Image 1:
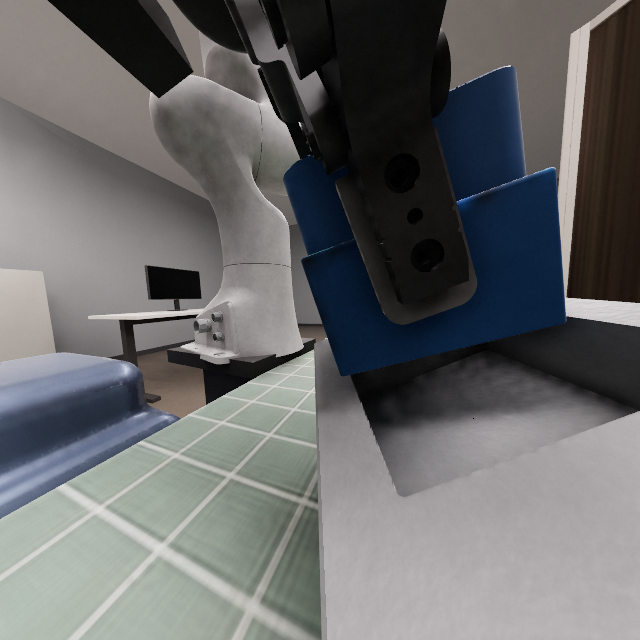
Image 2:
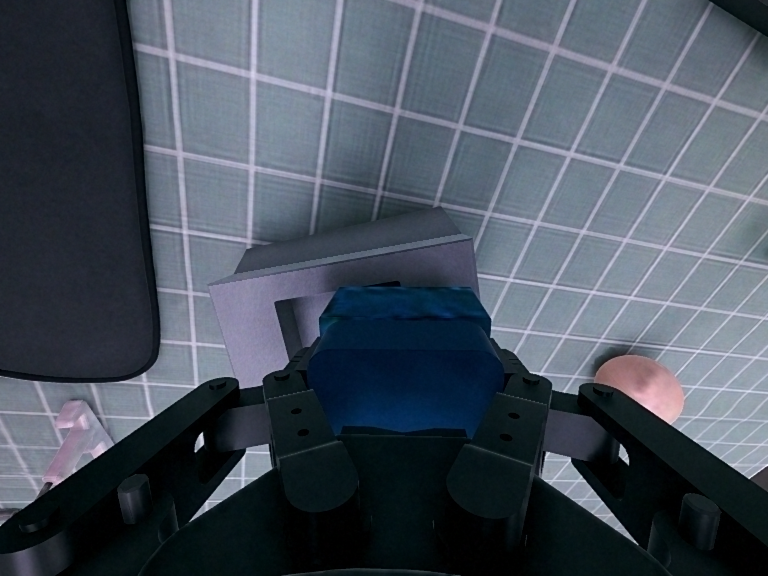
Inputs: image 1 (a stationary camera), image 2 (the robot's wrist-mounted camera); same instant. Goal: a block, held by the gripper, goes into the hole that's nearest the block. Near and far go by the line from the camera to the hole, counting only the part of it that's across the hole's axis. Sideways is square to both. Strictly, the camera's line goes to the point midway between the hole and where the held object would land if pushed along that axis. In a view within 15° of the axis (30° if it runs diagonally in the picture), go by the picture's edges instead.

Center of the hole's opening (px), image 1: (454, 354)
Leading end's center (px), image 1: (411, 323)
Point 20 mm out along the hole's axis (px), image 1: (436, 293)
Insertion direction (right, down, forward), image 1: [0.38, 0.90, 0.19]
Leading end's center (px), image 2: (403, 347)
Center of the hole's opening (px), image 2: (348, 350)
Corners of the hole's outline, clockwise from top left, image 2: (273, 301), (399, 280), (420, 397), (302, 413)
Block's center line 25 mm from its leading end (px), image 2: (403, 374)
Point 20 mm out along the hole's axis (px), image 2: (342, 368)
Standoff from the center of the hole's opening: 3.7 mm
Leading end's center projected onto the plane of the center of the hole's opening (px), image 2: (403, 344)
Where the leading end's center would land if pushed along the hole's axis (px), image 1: (413, 330)
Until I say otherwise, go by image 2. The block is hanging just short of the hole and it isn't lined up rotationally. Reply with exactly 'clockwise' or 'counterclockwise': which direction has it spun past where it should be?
clockwise
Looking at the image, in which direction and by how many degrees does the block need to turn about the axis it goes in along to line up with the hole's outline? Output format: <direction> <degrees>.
counterclockwise 9
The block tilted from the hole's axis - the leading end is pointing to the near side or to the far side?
Near side
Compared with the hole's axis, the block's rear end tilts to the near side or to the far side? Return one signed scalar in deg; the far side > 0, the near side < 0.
4
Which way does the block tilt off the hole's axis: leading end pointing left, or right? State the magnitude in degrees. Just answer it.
0°
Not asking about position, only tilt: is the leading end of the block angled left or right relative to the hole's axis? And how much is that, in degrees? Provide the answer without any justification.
0°
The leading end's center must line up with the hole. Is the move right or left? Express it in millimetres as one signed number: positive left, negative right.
27.2
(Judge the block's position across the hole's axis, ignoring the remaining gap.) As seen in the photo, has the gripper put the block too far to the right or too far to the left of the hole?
It has put it too far to the right.
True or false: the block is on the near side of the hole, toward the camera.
True
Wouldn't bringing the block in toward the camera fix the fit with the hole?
No
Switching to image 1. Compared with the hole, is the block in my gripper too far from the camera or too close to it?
It's too far from the camera.
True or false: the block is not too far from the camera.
False
